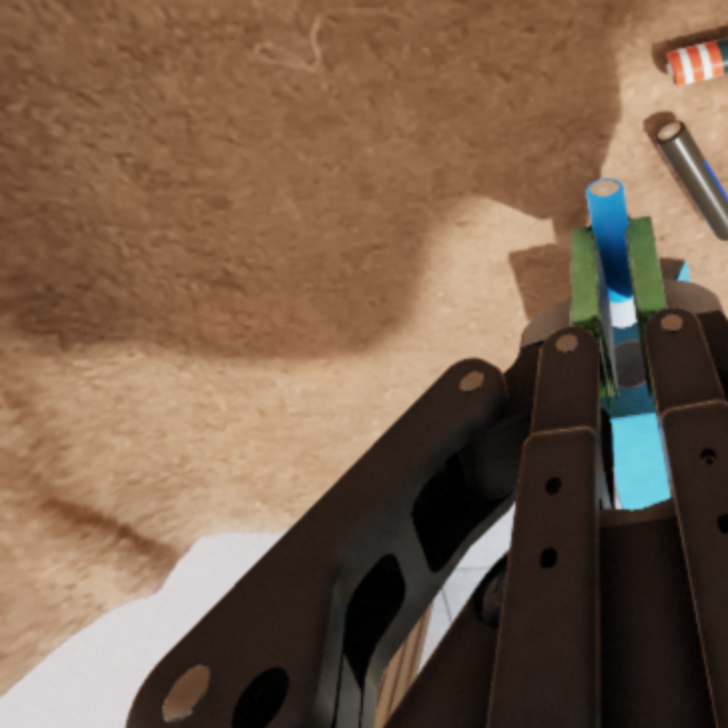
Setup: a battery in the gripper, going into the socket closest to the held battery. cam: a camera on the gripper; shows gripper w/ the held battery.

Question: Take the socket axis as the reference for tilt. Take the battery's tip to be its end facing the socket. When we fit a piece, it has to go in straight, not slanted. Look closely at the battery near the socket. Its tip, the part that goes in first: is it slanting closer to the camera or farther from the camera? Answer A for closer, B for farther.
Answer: A

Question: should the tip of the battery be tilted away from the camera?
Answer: yes

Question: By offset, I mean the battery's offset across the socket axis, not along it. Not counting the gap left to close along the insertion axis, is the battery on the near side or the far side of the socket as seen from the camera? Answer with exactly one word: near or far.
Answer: far

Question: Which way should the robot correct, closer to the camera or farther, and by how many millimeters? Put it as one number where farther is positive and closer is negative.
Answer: -8.5 mm

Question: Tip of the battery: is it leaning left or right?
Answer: Left.

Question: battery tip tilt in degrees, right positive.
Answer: -4
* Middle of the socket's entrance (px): (630, 363)
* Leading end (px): (623, 314)
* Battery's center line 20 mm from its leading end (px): (615, 258)
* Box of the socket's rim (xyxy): [606, 341, 654, 386]
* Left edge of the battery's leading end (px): (606, 318)
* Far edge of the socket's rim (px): (625, 343)
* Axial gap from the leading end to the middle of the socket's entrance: 9.3 mm
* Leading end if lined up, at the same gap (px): (624, 339)
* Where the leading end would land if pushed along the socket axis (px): (628, 337)
